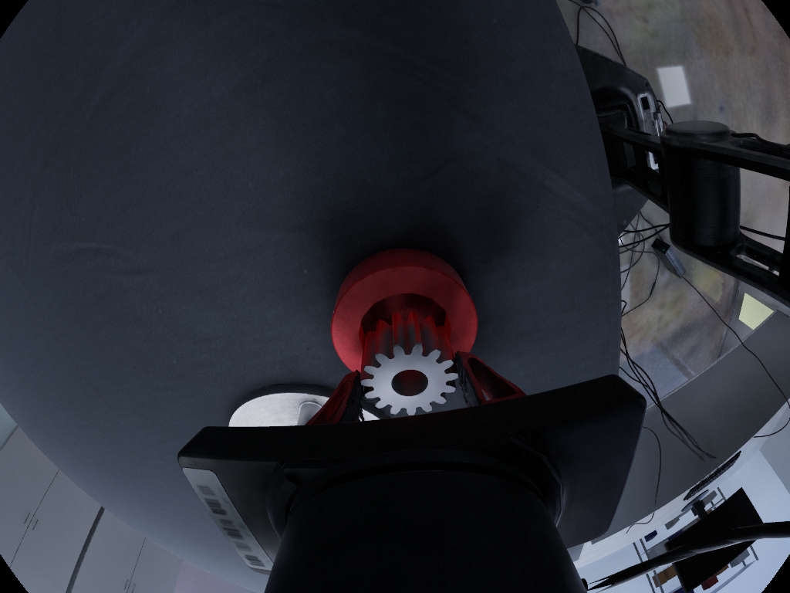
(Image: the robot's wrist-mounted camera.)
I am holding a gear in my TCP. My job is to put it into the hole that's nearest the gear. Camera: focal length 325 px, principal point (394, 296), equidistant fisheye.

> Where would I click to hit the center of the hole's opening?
(405, 334)
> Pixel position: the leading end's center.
(406, 348)
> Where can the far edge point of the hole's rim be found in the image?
(409, 369)
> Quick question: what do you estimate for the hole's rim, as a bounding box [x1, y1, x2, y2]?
[358, 293, 451, 369]
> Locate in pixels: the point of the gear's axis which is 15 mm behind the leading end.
(408, 367)
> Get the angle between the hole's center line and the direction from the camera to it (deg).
35
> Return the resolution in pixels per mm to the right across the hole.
2.1
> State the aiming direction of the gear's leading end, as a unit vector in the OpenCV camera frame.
[-0.02, -0.47, 0.88]
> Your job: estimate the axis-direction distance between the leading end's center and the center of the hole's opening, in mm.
3
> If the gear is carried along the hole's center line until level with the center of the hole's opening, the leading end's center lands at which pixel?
(406, 344)
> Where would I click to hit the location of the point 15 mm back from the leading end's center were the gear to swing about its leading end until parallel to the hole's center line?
(409, 367)
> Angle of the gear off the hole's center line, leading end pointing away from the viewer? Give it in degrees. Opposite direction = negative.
0
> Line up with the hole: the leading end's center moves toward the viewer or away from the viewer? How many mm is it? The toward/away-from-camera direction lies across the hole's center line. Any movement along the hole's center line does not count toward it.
6 mm toward
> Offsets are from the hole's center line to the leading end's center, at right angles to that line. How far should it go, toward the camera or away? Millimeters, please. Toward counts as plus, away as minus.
+6 mm
